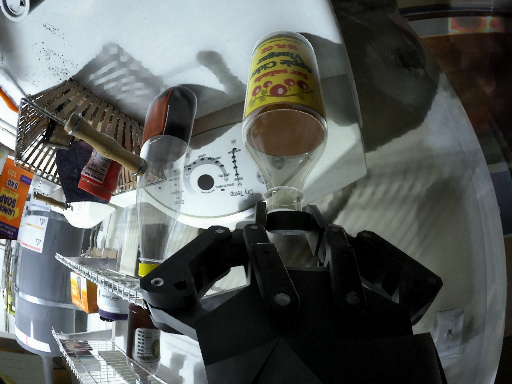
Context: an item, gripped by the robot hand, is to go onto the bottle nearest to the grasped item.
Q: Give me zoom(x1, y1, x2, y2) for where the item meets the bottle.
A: zoom(250, 170, 350, 270)
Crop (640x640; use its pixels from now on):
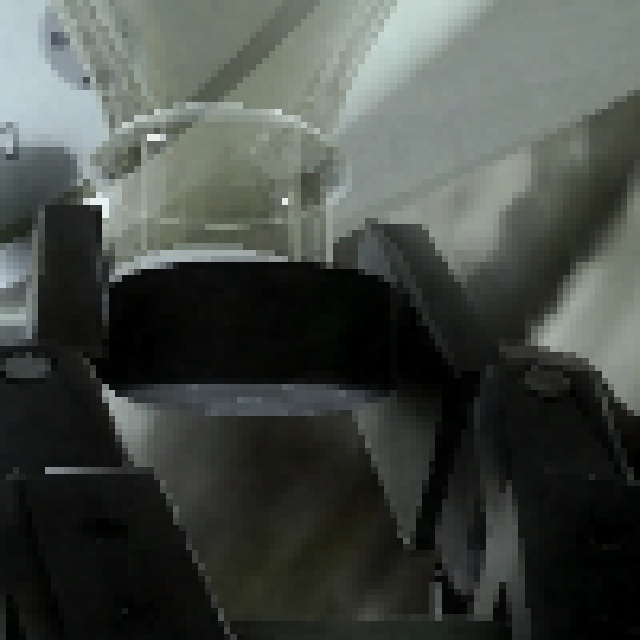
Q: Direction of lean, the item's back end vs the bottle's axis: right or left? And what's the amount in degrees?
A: 0°
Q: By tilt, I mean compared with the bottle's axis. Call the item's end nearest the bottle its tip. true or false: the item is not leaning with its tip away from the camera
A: true
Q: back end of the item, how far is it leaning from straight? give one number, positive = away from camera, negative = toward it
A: +4°
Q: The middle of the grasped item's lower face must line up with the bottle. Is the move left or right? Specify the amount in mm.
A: left, 3.9 mm
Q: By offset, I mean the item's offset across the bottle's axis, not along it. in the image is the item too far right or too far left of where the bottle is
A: too far right
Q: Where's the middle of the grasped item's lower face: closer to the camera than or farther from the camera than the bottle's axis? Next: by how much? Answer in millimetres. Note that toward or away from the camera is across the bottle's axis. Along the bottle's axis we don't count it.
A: Hard to tell from this view: somewhere between 8.0 mm closer and 3.0 mm farther. I'd look again from closer, or from another side.
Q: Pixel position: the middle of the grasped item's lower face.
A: (252, 289)
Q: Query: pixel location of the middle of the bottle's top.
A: (216, 281)
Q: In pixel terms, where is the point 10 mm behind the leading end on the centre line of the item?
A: (251, 383)
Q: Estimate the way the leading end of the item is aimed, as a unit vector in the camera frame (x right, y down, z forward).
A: [0.05, -0.95, 0.29]
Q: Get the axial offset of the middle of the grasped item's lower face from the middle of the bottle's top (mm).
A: 1.5 mm
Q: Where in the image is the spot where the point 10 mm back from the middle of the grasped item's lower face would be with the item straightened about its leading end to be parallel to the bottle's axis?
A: (251, 382)
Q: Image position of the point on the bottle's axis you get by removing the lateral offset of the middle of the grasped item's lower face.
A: (216, 295)
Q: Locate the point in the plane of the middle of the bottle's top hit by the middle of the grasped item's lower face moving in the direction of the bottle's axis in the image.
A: (253, 275)
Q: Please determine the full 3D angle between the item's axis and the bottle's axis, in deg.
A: 4°
